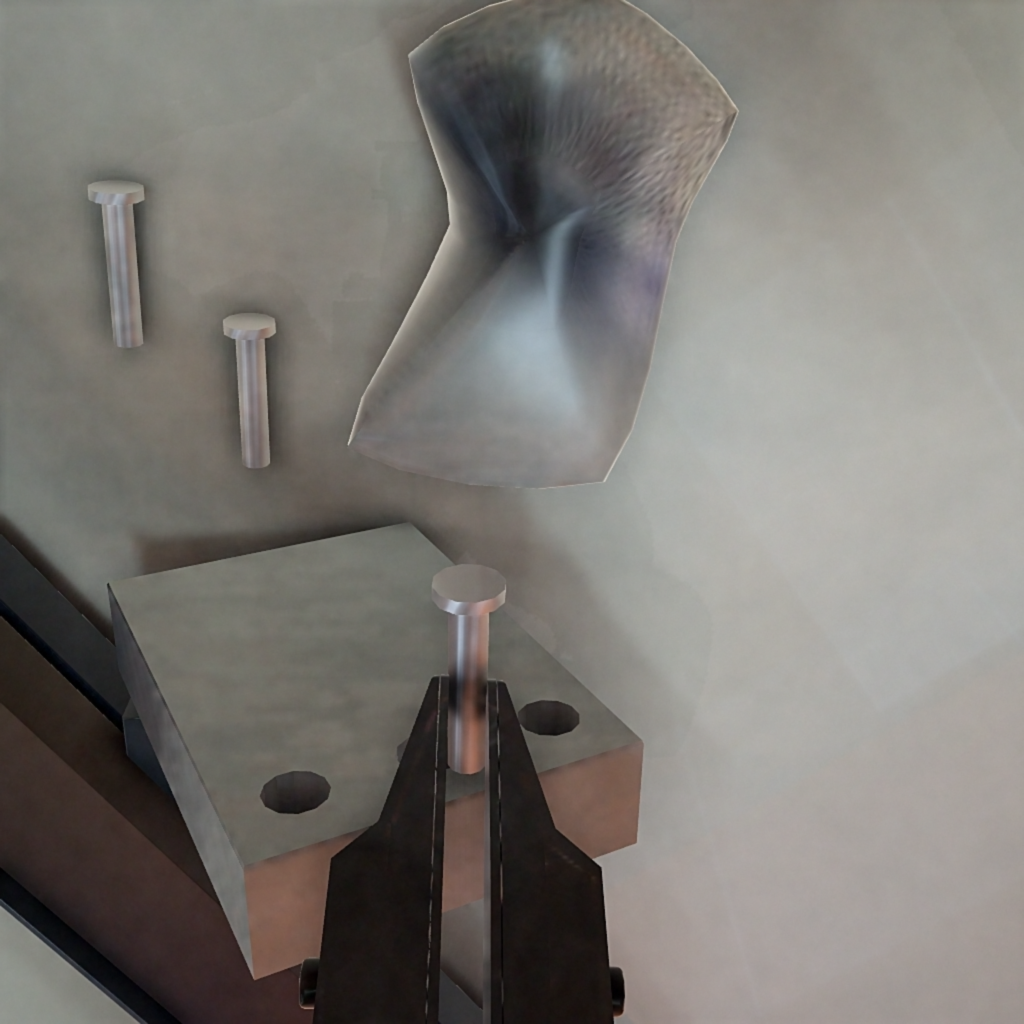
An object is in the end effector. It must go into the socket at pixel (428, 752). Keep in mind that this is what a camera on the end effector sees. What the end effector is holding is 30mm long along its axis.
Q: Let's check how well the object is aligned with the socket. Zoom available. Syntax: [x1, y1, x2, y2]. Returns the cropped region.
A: [300, 580, 590, 870]
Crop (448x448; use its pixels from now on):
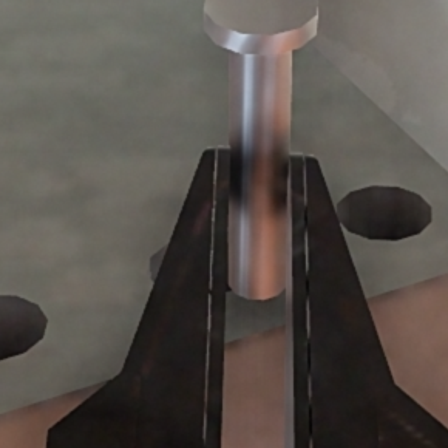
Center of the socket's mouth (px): x=198, y=267

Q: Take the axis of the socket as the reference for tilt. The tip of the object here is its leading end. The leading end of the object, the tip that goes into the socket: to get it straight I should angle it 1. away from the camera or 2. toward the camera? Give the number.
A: 2

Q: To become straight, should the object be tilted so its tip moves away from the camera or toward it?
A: It should be tilted so its tip moves toward the camera.
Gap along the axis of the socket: 2.4 mm

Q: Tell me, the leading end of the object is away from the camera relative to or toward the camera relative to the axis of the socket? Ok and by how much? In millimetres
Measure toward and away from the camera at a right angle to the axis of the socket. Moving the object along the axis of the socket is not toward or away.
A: Toward, 5.7 mm
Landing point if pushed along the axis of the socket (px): x=257, y=302

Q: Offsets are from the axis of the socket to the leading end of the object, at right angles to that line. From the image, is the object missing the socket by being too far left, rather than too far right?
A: No

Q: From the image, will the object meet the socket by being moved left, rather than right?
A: Yes
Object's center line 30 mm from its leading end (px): x=261, y=4
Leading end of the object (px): x=257, y=280
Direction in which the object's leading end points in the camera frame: [-0.03, 0.88, 0.47]

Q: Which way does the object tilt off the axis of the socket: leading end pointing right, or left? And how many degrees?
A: Left, 0.5 degrees
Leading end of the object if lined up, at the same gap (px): x=198, y=245
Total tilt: 3.6 degrees
